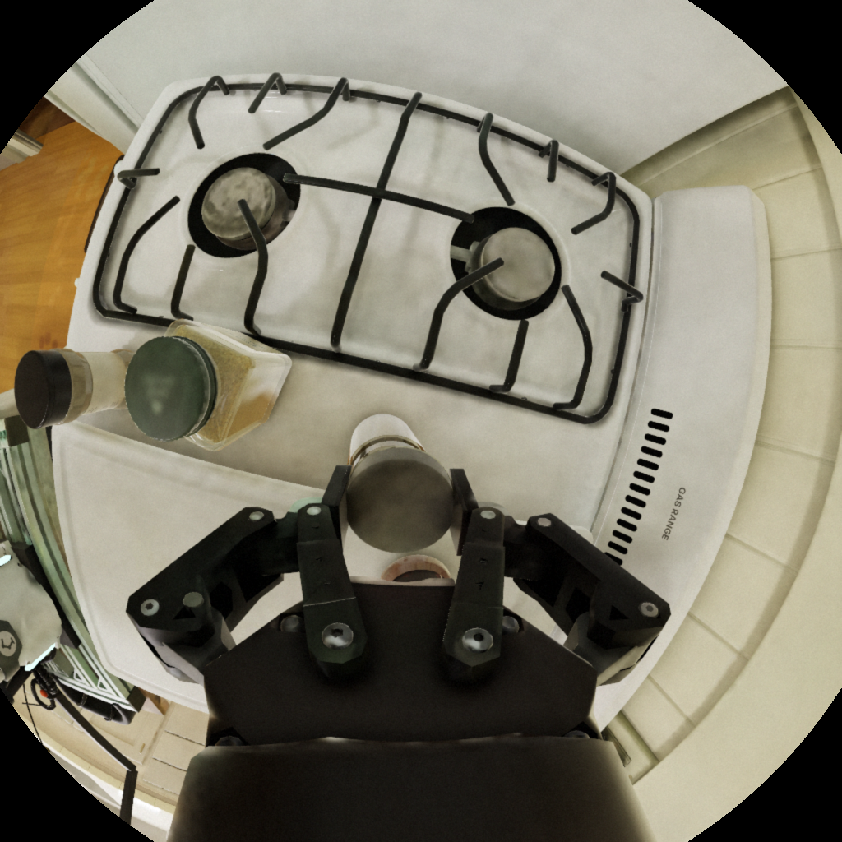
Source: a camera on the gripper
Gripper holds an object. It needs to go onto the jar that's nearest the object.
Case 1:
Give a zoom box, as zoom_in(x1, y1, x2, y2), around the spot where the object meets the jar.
zoom_in(320, 410, 500, 590)
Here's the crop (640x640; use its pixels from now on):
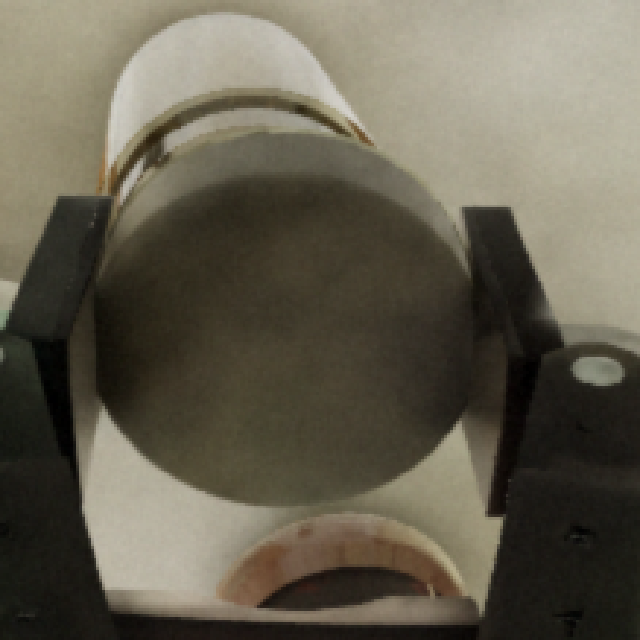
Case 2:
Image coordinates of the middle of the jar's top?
(258, 274)
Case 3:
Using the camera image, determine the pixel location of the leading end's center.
(284, 298)
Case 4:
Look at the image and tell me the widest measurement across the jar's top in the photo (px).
308
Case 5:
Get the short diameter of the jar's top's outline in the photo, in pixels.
284
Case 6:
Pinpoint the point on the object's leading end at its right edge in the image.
(469, 261)
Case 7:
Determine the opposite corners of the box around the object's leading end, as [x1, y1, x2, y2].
[98, 125, 469, 448]
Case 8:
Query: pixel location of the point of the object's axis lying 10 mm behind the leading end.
(284, 341)
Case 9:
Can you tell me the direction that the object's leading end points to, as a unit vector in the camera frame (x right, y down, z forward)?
[-0.05, -0.30, 0.95]
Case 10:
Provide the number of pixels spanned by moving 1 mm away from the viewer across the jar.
7.3
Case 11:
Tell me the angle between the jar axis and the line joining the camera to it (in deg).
21
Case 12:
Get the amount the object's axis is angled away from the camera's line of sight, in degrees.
29
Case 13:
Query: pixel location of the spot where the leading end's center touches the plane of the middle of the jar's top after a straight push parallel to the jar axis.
(278, 274)
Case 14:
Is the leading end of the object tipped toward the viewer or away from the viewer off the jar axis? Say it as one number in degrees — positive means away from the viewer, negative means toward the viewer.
-6
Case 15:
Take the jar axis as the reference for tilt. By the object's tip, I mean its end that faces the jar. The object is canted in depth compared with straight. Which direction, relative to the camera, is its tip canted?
Toward the camera
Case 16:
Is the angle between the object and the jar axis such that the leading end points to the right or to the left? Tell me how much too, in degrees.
8° right
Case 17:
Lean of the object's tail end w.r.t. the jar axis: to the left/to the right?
left
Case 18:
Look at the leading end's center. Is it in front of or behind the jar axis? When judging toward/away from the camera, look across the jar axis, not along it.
behind
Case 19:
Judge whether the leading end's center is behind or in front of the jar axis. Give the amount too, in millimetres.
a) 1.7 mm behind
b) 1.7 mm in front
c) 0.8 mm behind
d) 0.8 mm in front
c
